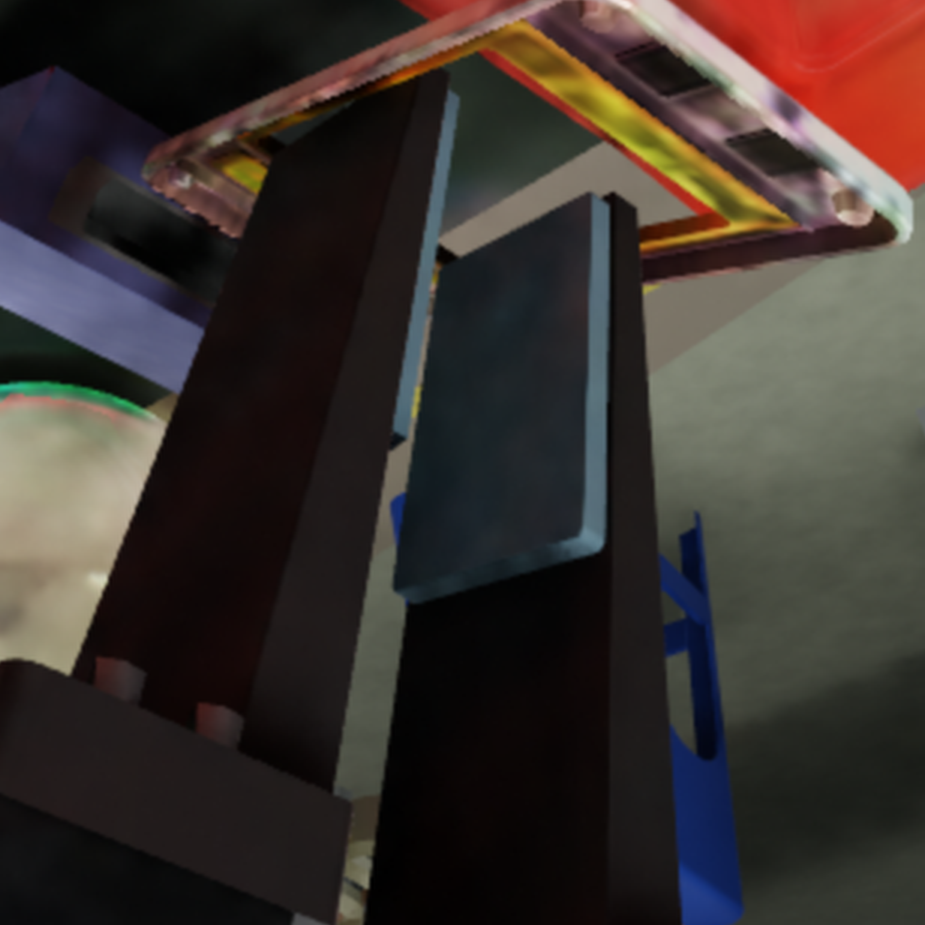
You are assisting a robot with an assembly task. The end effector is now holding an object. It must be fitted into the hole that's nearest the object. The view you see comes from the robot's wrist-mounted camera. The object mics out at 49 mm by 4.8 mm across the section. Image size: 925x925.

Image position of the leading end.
(266, 239)

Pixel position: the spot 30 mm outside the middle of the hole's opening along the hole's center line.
(346, 262)

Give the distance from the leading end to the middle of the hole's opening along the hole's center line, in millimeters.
13

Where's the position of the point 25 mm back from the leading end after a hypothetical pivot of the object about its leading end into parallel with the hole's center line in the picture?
(372, 223)

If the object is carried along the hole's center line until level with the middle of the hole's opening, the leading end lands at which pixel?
(217, 247)

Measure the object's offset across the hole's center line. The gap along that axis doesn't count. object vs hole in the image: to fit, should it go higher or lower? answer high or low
low

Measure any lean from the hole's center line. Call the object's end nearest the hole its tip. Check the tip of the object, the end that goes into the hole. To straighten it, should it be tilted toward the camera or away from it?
Toward the camera

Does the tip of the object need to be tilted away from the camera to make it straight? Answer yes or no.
no

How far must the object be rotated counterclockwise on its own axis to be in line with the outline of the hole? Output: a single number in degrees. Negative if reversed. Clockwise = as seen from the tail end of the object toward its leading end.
3

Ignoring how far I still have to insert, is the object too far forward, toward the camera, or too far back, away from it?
It's too far forward.

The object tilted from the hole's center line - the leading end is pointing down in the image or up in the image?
Down

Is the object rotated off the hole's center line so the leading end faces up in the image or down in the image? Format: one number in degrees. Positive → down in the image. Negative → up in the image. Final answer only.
3
